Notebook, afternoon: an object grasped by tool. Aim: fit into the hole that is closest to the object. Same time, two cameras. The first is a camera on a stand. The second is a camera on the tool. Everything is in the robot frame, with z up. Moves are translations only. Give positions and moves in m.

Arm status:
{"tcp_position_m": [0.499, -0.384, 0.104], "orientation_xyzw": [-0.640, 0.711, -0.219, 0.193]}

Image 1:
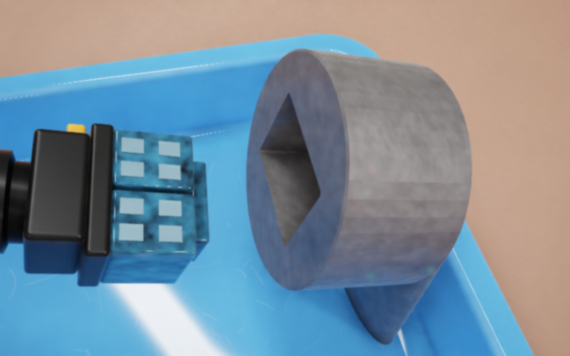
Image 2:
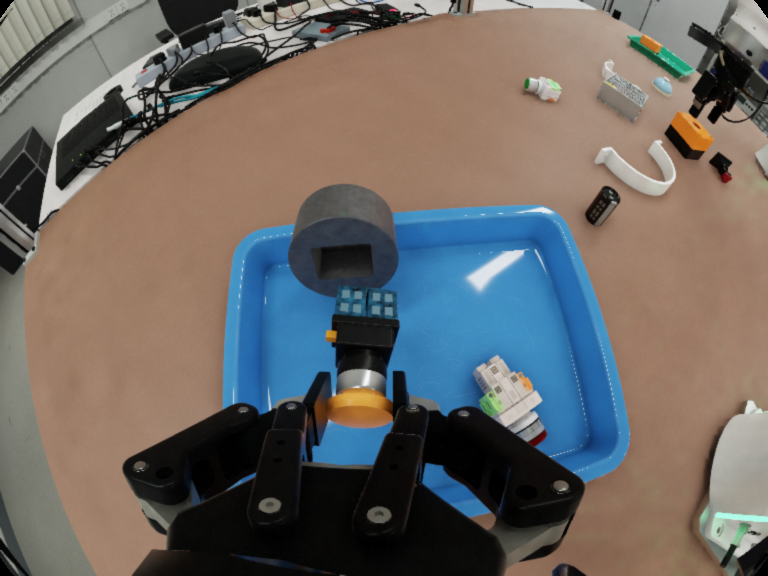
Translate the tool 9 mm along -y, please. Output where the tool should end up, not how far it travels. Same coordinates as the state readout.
[0.499, -0.393, 0.104]
